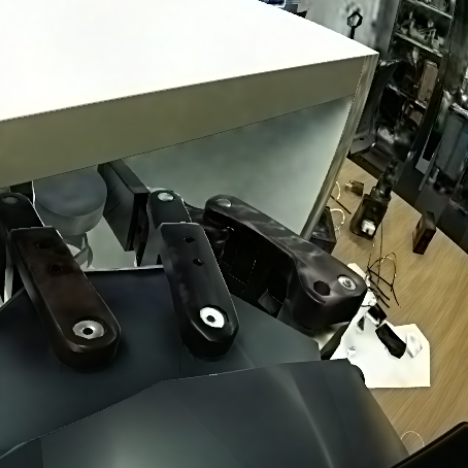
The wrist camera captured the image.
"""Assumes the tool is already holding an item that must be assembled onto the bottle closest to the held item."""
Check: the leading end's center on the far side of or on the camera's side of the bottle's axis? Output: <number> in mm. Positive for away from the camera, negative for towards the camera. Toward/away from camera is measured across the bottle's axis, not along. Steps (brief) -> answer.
Leading end at (66, 206), bottle at (63, 241)
Gap along the axis ≈ 22.4 mm
Pushed straight on, it lands at (62, 248)
Its miss has a component of 7.5 px towards the camera
Scale that way ≈ 1.68 px/mm
Offset = 7.5 / 1.68 = 4.5 mm
Final answer: -4.5
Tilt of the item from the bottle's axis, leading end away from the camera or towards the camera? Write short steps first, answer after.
If it were straight, the item would be seen about 51° from end-on
It's seen about 41° from end-on
Its upper end leans 51 - 41 = 10° towards the camera, so its leading end points away from the camera
Final answer: Away
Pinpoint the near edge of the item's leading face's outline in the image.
(63, 235)
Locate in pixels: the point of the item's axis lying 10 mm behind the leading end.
(69, 188)
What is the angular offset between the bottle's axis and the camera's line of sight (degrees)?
46 deg
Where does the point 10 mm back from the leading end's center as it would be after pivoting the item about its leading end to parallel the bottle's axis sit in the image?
(68, 185)
